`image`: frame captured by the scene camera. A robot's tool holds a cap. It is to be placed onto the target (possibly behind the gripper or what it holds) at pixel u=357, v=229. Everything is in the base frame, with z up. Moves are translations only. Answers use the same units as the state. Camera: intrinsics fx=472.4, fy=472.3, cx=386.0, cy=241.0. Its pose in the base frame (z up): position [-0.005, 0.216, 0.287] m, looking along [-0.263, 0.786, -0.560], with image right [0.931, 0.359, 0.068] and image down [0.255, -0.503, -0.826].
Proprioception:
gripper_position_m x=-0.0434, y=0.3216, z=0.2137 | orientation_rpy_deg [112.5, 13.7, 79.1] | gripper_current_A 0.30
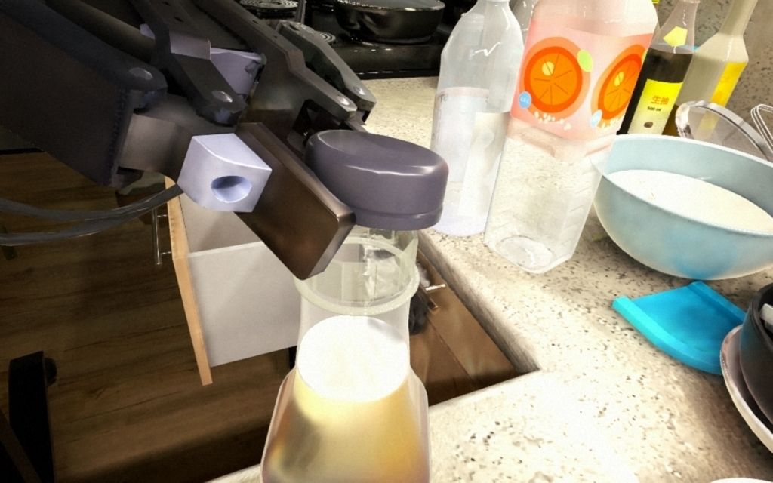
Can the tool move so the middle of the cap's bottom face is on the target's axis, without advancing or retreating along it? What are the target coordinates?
x=-0.0454, y=0.3183, z=0.2137
